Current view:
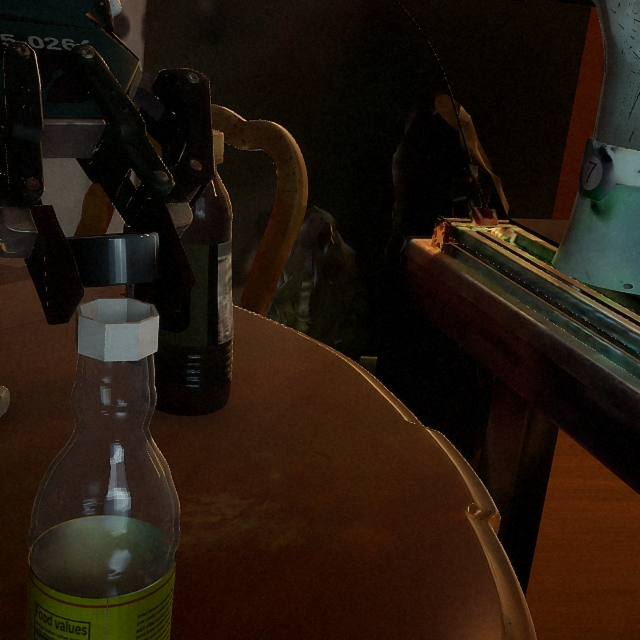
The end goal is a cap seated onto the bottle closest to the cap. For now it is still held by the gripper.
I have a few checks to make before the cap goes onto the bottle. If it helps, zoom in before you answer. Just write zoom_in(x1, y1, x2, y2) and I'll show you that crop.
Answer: zoom_in(30, 200, 180, 350)
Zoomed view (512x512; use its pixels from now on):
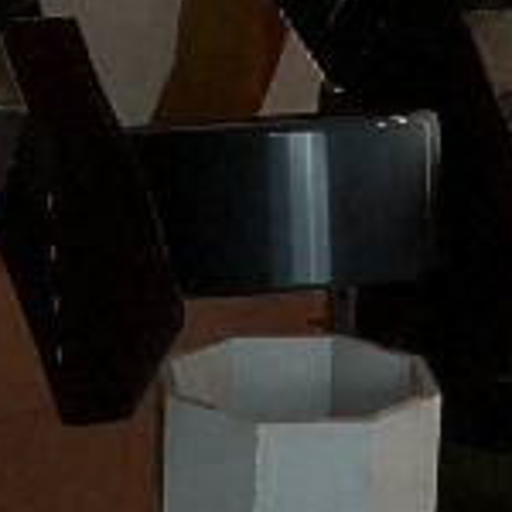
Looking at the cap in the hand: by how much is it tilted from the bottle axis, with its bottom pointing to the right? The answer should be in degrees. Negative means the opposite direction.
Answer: 7
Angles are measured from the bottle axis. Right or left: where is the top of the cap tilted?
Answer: left
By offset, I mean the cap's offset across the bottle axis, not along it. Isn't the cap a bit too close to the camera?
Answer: No
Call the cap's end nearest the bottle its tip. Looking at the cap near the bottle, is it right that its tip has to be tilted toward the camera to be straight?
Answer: No
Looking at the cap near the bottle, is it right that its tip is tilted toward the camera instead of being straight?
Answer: Yes
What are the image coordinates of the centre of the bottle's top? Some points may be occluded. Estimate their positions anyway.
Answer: (299, 375)
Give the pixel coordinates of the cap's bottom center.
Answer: (280, 282)
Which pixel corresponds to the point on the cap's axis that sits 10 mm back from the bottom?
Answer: (271, 187)
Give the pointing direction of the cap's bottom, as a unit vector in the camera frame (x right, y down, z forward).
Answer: [0.06, 0.99, 0.12]
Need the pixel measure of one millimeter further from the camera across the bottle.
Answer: 3.1
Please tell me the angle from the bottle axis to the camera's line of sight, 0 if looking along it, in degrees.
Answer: 71
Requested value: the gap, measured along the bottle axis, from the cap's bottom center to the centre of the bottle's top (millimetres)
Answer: 8
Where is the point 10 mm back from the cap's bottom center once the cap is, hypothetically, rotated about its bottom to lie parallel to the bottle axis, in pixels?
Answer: (283, 191)
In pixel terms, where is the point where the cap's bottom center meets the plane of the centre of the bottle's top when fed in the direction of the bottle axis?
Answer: (277, 350)
